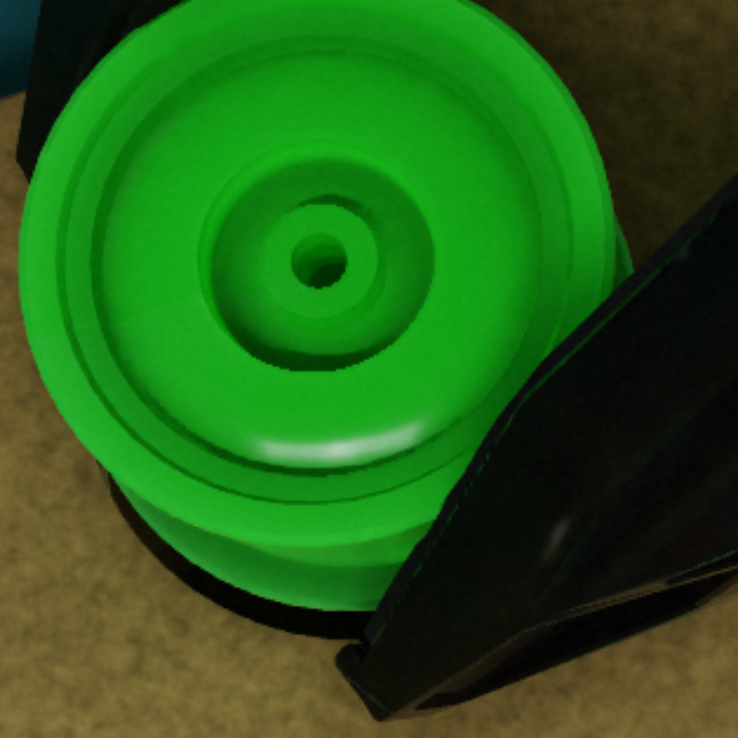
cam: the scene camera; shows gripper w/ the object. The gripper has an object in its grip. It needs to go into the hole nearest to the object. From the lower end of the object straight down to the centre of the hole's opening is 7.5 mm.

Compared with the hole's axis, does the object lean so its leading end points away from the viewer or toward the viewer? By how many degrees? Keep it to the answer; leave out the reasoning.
6° away

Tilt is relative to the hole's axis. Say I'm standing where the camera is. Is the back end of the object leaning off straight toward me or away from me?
Toward

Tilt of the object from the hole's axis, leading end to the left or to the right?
Right

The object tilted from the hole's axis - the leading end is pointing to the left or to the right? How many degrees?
4° right

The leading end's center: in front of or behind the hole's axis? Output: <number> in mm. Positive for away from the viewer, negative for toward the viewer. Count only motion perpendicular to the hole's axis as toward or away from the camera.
-0.5

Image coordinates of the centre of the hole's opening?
(363, 370)

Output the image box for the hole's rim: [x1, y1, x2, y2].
[85, 110, 646, 639]

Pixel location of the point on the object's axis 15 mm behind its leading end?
(325, 273)

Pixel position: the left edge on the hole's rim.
(87, 427)

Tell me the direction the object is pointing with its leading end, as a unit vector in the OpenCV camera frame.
[0.16, 0.25, 0.95]

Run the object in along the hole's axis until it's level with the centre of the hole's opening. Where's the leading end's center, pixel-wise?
(366, 376)

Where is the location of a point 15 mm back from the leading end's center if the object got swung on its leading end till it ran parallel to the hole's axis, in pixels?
(338, 242)
